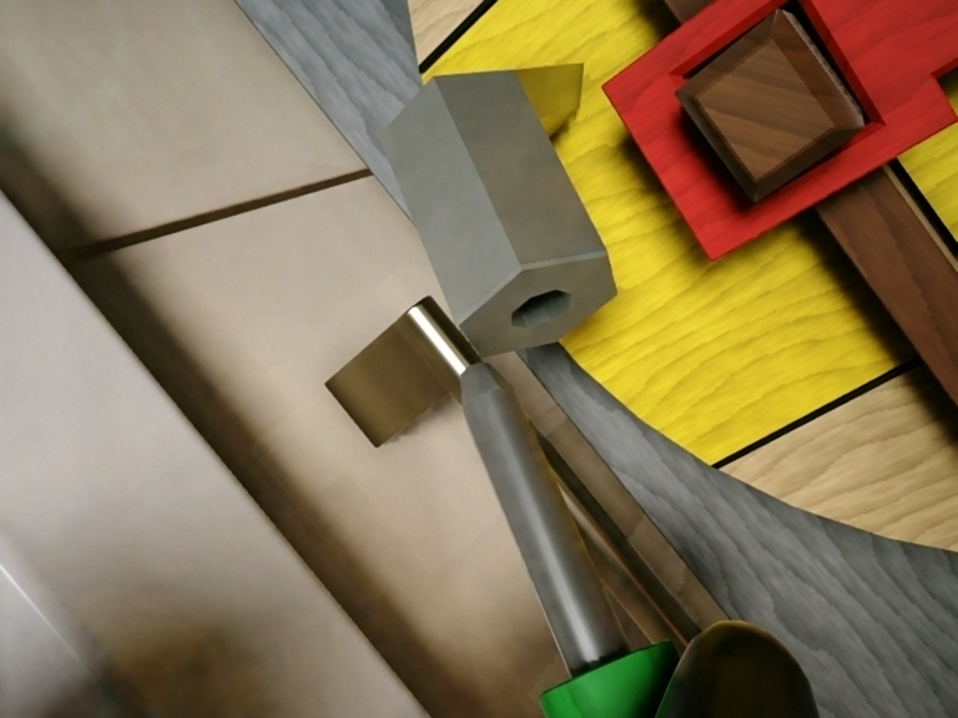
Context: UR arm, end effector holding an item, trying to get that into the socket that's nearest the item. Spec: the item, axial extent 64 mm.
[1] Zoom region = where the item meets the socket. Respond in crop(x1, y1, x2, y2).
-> crop(230, 240, 590, 600)
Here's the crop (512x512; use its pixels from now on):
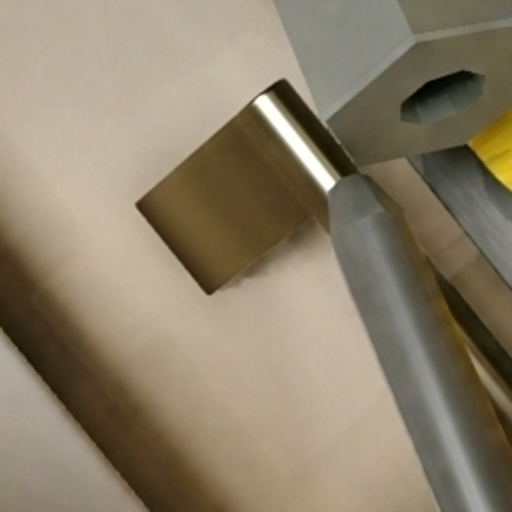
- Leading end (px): (347, 183)
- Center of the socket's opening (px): (442, 98)
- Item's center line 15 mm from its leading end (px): (412, 334)
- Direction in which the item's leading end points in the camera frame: [-0.36, -0.84, 0.41]
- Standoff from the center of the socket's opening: 2 mm
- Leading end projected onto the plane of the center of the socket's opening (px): (340, 165)
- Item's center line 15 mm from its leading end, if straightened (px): (409, 335)
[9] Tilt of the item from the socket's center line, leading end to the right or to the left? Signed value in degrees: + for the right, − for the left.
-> -1
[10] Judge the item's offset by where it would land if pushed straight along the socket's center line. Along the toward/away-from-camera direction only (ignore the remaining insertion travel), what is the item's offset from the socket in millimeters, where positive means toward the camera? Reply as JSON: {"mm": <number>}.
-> {"mm": -4}
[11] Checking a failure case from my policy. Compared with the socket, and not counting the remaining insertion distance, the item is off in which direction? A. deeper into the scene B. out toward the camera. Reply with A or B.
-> A
